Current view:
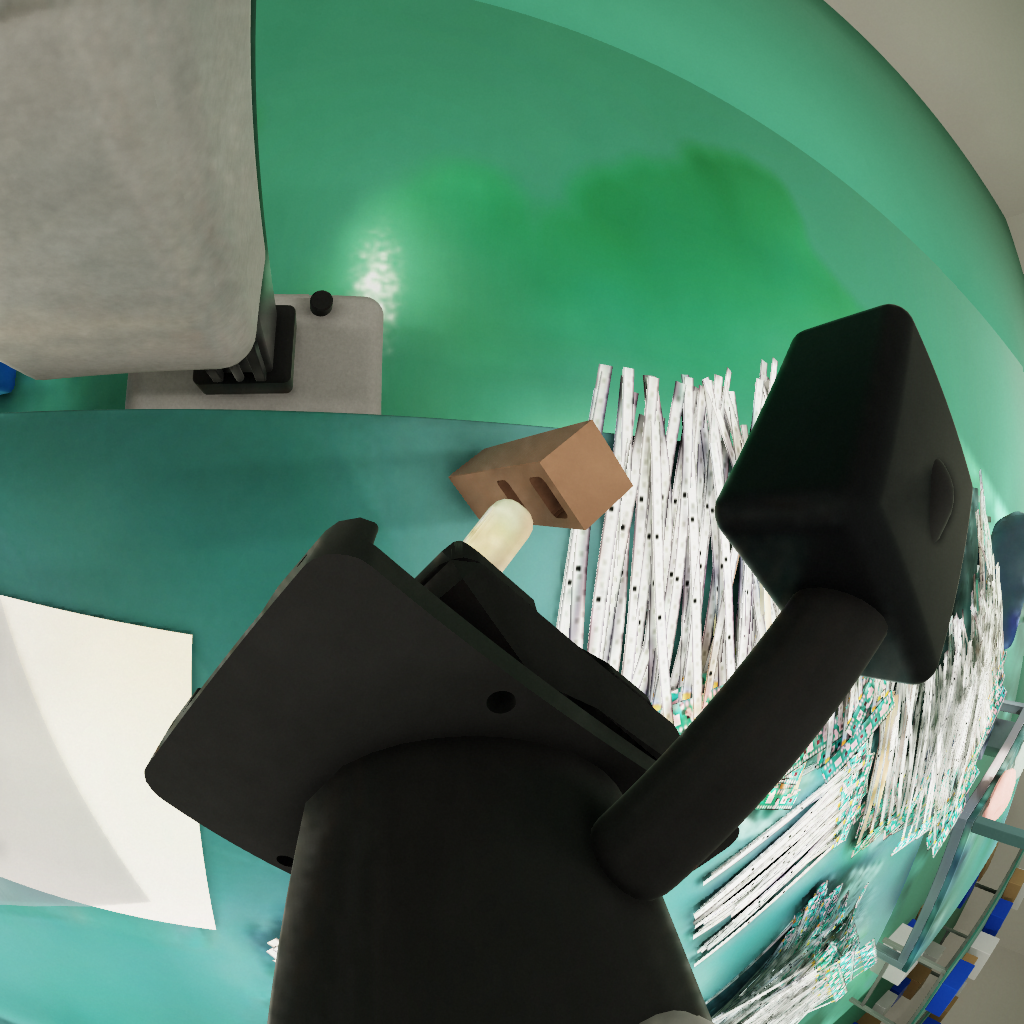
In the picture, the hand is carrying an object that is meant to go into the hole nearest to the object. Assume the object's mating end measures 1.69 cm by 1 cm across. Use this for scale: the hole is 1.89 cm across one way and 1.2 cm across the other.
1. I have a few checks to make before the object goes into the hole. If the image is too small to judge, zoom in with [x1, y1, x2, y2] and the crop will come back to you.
[450, 430, 600, 580]
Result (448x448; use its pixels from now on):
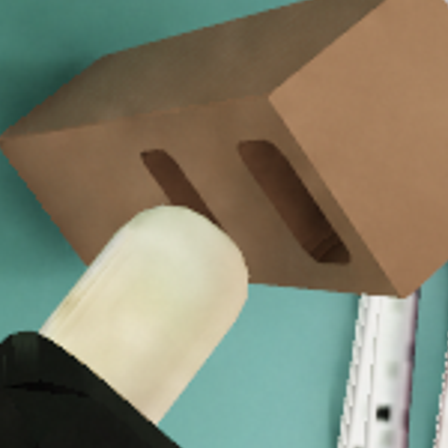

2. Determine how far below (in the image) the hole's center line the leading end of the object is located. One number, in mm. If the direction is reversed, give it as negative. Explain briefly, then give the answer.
Leading end at (212, 230), hole at (293, 203)
Gap along the axis ≈ 11.4 mm
Pushed straight in, it lands at (281, 171)
Its miss has a component of 31.6 px toward the top of the picture
Scale that way ≈ 8.31 px/mm
Offset = 31.6 / 8.31 = 3.8 mm
=> -3.8

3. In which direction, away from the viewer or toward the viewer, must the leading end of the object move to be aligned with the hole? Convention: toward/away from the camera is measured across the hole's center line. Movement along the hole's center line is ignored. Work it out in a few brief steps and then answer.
Leading end at (212, 230), hole at (293, 203)
Gap along the axis ≈ 11.4 mm
Pushed straight in, it lands at (281, 171)
Its miss has a component of 11.3 px toward the viewer
Scale that way ≈ 3.06 px/mm
Offset = 11.3 / 3.06 = 3.7 mm
=> away

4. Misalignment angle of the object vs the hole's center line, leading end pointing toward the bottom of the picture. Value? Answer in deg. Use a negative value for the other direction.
-11

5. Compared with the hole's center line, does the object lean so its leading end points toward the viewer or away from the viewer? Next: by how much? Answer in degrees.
3 deg toward

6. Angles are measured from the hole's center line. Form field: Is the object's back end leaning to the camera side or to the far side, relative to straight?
The back end leans 3° to the far side.

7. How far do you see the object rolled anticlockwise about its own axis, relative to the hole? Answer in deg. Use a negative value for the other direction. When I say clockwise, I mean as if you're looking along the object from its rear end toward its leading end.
+13

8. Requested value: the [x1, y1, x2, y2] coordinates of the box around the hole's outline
[229, 138, 358, 265]

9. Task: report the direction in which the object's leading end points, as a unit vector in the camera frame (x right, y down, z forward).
[0.60, -0.76, 0.24]

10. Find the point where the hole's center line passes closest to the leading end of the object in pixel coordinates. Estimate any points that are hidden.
(225, 261)
